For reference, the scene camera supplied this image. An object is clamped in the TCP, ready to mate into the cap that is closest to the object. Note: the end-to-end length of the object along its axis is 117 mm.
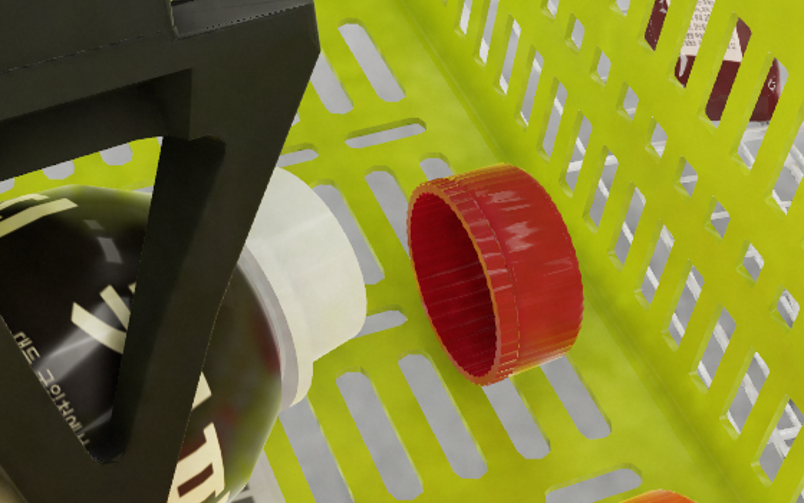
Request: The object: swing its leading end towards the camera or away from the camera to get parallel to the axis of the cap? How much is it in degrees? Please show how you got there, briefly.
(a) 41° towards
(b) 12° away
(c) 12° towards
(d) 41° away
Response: If it were straight, the object would be seen about 75° from end-on
It's seen about 63° from end-on
Its back end leans 75 - 63 = 12° towards the camera, so its leading end points away from the camera
So: c

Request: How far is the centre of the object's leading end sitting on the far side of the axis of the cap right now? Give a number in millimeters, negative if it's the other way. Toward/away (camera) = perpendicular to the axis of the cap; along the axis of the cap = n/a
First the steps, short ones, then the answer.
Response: Leading end at (303, 254), cap at (451, 285)
Gap along the axis ≈ 26.9 mm
Pushed straight in, it lands at (440, 212)
Its miss has a component of 10.8 px towards the camera
Scale that way ≈ 1.89 px/mm
Offset = 10.8 / 1.89 = 5.7 mm
So: -5.7

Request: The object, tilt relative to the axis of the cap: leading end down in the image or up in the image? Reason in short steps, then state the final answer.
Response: Leading end at (303, 254)
30 mm back along its center line: (162, 334)
If it were straight, that would be at (138, 303)
The difference has a component of 36.2 px down in the image
At about 5.98 px/mm, that's 36.2 / 5.98 = 6.1 mm
Its back end leans asin(6.1 / 30) = 12° that way, so its leading end points up in the image
So: up
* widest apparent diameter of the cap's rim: 194 px
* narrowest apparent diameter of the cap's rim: 66 px
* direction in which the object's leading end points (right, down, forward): [0.73, -0.45, 0.51]
